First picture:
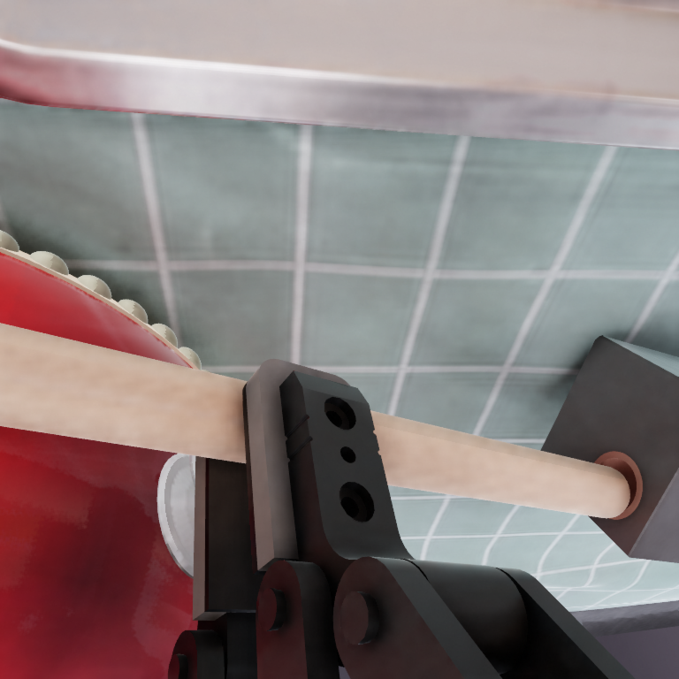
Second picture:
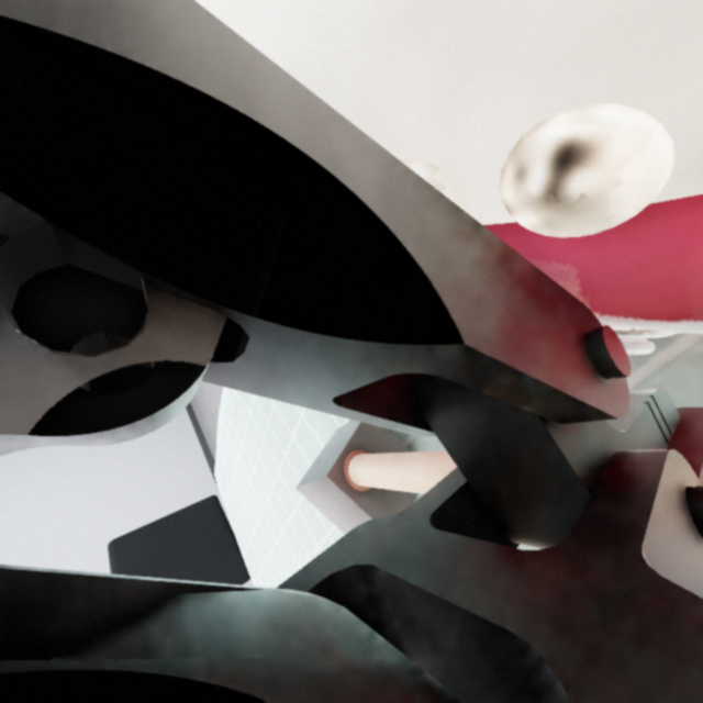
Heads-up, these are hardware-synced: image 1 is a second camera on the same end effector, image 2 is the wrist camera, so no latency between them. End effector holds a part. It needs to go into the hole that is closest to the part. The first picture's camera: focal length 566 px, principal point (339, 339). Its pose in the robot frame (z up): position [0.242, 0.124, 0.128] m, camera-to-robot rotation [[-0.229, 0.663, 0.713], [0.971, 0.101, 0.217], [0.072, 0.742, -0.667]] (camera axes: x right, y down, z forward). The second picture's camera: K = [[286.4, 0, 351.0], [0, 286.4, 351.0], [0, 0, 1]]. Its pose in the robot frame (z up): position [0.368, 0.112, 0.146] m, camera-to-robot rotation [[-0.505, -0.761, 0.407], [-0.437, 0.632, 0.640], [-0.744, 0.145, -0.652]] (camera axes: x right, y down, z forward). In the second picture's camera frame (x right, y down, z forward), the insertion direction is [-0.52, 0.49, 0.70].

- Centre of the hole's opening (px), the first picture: (613, 484)
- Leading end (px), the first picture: (610, 493)
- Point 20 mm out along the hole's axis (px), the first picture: (564, 476)
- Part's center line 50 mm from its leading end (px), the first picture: (502, 471)
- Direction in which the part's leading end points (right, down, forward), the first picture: [0.82, 0.25, 0.52]
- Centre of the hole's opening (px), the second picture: (360, 469)
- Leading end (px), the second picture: (358, 469)
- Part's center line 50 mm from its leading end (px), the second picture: (424, 472)
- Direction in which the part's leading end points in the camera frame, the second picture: [-0.51, 0.31, 0.80]
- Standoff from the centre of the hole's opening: 2 mm
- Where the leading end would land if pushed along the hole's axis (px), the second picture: (356, 470)
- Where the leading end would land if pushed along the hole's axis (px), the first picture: (615, 493)
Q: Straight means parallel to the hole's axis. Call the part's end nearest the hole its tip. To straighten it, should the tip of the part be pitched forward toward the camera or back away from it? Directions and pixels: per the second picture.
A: The tip should be pitched forward toward the camera.
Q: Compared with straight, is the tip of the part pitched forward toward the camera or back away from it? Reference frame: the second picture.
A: The tip is pitched back away from the camera.
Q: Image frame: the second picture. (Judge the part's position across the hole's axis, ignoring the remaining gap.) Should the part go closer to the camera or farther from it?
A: Farther
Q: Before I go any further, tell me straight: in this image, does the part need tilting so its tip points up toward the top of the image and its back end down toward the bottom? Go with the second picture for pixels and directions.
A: No
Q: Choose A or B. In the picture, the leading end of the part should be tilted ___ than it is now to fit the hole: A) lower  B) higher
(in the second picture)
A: A
